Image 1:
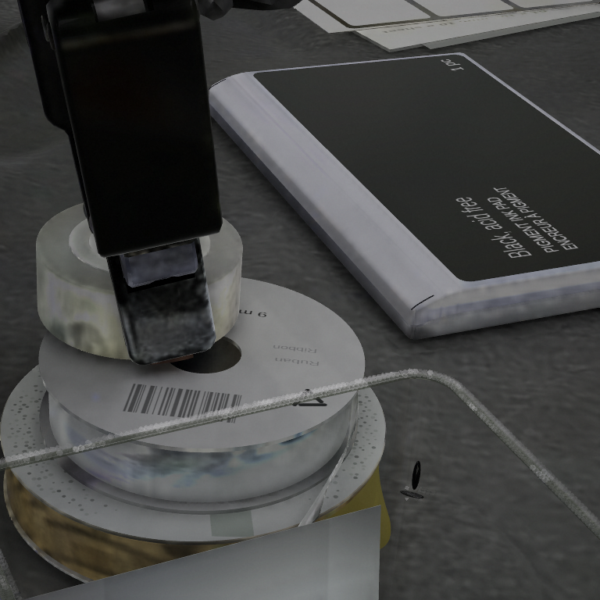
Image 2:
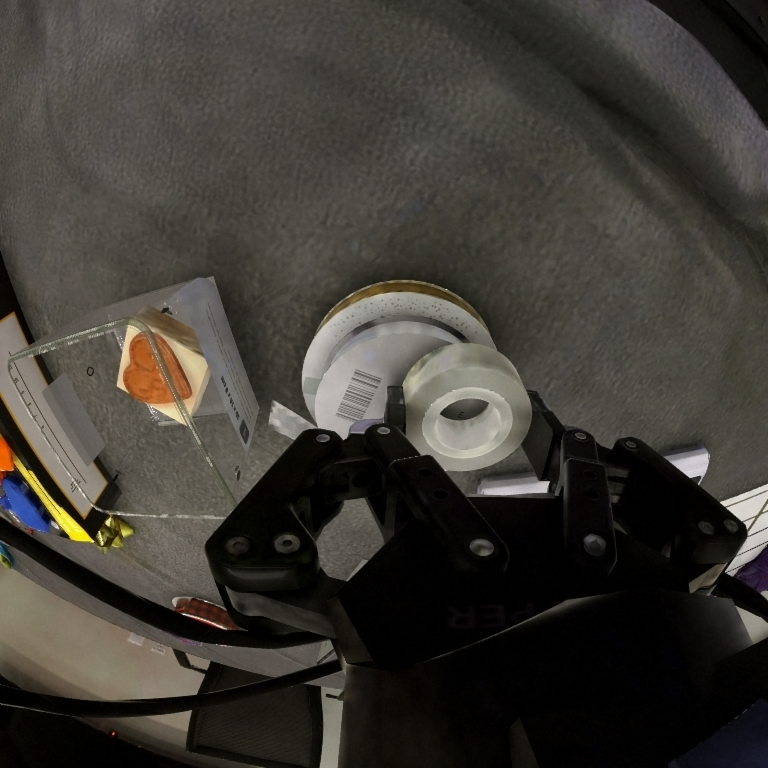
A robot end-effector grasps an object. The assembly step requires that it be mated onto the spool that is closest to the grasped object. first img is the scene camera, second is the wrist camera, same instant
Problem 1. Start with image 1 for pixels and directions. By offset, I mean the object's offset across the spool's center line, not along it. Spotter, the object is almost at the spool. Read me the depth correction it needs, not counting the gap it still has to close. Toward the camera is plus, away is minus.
+20.1 mm
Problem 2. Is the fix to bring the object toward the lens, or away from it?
Toward the lens, 20.1 mm.
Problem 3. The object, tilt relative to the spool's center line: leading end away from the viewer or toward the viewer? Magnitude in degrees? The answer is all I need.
away, 0.3°
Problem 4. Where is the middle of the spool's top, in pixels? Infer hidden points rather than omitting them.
(203, 352)
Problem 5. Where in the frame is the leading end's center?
(139, 307)
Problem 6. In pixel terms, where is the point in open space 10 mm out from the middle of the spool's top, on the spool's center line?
(204, 318)
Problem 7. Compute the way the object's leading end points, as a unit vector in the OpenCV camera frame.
[-0.07, 0.86, 0.50]
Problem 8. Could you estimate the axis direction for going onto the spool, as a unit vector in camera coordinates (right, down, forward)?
[-0.06, 0.86, 0.50]
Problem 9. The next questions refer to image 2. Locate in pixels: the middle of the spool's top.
(405, 416)
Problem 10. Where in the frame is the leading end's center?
(459, 396)
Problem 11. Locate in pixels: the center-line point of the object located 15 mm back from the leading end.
(463, 418)
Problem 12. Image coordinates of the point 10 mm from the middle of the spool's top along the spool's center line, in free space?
(405, 430)
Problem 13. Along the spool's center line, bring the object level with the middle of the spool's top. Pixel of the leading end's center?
(459, 395)
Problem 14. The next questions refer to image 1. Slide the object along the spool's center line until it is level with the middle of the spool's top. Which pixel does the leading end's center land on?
(139, 310)
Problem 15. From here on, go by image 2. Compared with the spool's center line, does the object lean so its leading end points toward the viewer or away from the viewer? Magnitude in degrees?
toward, 0.4°
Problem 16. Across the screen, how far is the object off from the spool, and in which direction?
24.9 mm to the right
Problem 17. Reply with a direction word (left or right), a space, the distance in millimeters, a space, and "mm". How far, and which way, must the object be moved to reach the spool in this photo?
left 24.9 mm
